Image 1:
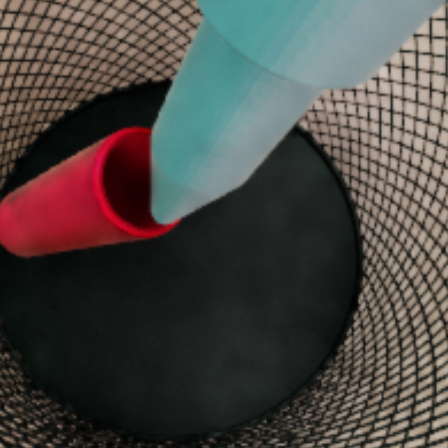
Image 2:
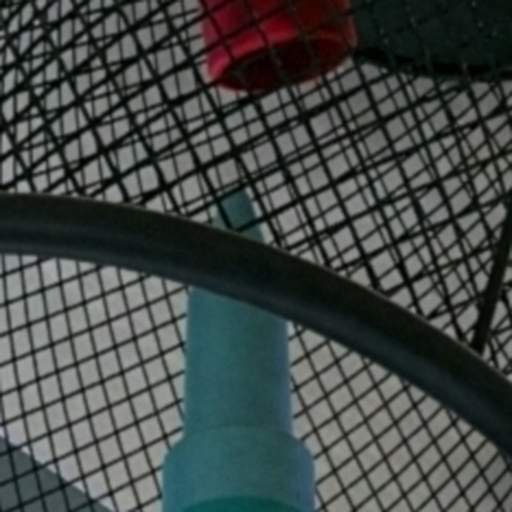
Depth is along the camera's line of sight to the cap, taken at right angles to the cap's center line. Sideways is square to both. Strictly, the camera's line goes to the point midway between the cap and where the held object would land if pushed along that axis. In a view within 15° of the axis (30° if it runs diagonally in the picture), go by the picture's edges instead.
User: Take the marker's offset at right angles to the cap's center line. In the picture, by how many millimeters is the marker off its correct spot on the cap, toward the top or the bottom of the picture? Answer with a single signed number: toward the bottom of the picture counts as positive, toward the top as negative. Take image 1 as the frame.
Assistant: +5 mm
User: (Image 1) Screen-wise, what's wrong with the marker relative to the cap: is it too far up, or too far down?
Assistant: It's too far down on the screen.
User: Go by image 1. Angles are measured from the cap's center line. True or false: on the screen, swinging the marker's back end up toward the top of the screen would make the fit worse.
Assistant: True
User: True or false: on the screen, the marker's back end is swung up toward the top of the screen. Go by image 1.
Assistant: True
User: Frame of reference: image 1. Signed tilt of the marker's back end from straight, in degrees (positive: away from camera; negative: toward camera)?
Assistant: -11°
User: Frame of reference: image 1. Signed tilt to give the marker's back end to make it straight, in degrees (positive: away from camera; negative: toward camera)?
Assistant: +11°
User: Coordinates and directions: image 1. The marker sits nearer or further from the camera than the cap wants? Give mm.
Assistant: Nearer, 7 mm.
